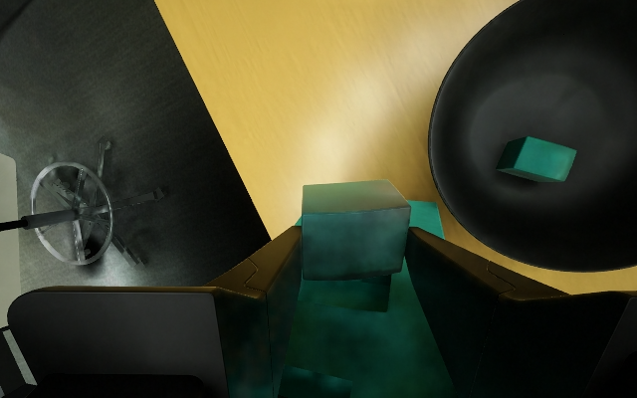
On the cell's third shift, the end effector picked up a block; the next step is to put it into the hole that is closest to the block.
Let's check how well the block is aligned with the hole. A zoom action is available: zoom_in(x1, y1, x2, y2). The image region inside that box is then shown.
zoom_in(260, 130, 500, 370)
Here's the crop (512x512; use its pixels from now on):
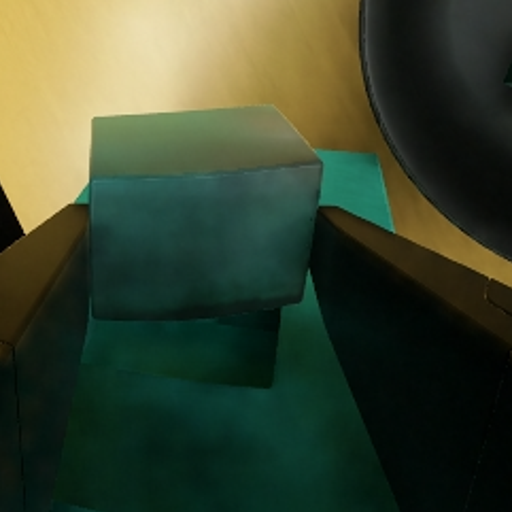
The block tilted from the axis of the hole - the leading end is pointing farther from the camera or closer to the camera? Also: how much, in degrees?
0.1 degrees closer
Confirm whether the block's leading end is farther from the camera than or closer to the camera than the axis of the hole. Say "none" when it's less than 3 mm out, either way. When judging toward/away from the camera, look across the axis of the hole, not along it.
Closer
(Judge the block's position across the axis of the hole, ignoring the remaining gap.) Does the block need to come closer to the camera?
No.
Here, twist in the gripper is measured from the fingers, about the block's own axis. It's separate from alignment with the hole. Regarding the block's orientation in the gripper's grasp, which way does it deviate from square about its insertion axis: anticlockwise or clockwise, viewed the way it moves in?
Anticlockwise
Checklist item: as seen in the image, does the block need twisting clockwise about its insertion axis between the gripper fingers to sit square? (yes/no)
Yes
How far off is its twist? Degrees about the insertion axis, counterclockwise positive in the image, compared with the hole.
+19.7
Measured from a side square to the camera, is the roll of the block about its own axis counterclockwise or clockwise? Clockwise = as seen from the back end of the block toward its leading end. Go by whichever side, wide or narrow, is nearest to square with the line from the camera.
Counterclockwise
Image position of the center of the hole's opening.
(173, 312)
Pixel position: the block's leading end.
(187, 271)
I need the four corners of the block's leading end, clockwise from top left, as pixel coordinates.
(90, 234), (259, 226), (306, 316), (94, 328)
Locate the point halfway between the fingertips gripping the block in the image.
(189, 232)
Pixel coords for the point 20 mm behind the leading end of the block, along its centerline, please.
(189, 183)
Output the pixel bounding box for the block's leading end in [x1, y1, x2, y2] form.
[90, 226, 306, 328]
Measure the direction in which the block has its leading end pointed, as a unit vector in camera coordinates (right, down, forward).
[0.01, 0.92, 0.39]
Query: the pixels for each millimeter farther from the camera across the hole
2.9
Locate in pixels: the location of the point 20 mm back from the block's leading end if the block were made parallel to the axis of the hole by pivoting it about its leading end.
(188, 183)
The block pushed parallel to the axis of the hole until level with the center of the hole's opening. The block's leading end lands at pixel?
(186, 328)
